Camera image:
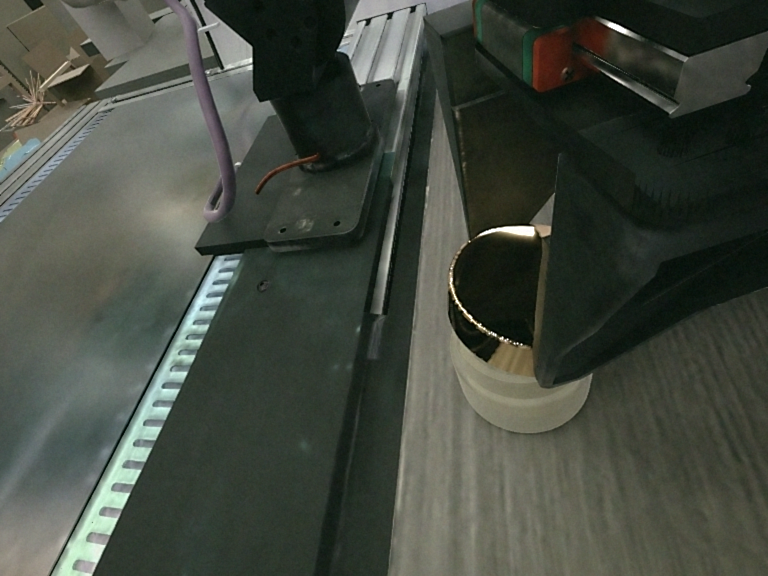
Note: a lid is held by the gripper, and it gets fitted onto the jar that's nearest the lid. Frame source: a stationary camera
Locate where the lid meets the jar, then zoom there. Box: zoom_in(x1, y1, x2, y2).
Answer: zoom_in(440, 220, 700, 480)
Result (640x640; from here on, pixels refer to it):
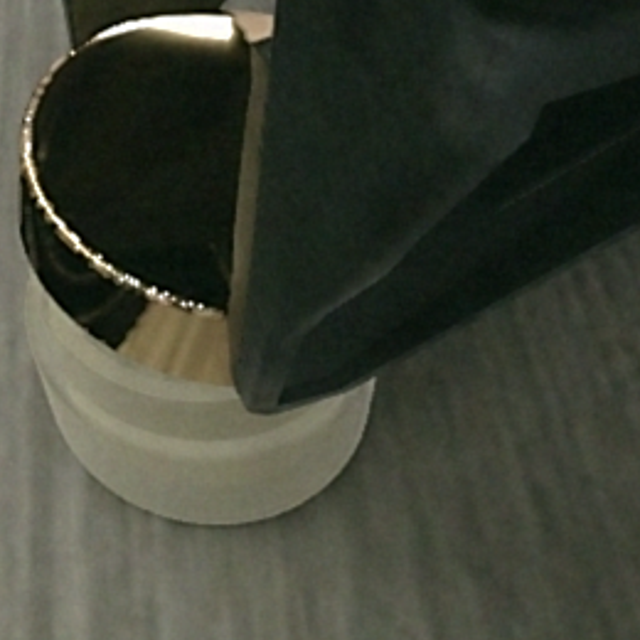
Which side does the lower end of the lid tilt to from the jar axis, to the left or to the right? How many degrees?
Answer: left, 10.5 degrees
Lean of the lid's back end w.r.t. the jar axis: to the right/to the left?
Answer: right
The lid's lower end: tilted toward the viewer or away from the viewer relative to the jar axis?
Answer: toward
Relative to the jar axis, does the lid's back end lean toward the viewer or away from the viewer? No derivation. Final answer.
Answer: away
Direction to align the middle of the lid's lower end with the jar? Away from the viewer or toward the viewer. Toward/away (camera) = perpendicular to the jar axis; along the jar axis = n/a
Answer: toward
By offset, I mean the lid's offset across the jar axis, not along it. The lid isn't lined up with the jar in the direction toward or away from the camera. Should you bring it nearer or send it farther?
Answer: Nearer
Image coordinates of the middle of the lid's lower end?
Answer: [213, 215]
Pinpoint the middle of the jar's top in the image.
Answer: [190, 250]
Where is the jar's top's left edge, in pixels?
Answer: [27, 254]
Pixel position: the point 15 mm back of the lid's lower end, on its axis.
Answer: [232, 144]
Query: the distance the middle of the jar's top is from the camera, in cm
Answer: 15.4 cm
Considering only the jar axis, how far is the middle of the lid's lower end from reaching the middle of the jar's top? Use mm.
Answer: 6.6 mm
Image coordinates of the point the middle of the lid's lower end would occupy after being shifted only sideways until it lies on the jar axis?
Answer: [189, 225]
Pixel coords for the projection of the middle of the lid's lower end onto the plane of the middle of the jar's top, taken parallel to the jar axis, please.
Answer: [214, 241]
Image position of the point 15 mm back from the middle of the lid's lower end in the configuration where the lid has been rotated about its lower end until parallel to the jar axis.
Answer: [210, 151]
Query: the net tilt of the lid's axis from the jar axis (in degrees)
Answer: 11.6 degrees
